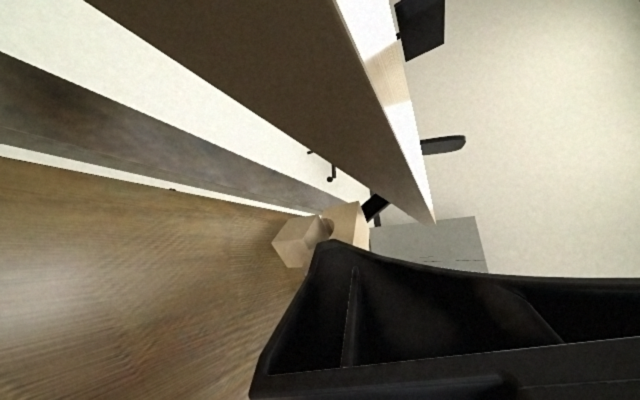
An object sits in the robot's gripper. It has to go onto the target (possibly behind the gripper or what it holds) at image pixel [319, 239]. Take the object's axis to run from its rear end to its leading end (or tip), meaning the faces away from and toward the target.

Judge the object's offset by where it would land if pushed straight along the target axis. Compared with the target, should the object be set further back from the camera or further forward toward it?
Further back

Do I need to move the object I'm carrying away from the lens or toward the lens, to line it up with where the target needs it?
I need to move it away from the lens.

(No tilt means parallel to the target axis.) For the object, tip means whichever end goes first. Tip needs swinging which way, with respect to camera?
Away from the camera.

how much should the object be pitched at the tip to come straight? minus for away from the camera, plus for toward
-5°

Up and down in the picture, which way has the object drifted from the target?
Down

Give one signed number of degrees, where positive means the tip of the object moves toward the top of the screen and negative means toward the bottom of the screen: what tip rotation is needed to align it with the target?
3
